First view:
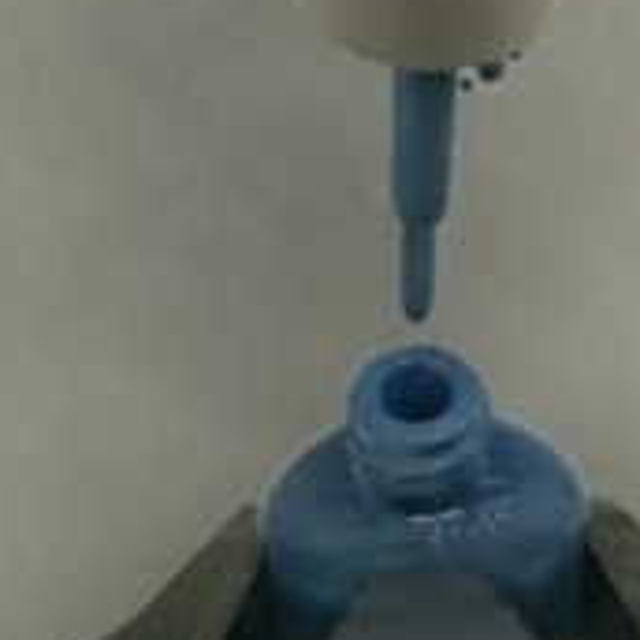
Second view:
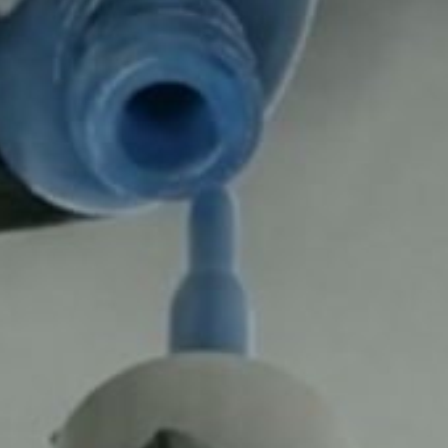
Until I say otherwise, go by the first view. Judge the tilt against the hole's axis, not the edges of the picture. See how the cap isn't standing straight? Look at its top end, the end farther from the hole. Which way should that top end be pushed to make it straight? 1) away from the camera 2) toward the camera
1
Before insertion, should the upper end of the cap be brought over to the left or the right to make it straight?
left
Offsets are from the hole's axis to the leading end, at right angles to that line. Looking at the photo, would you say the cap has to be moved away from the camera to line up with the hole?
No
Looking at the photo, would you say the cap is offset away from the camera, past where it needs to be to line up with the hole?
Yes
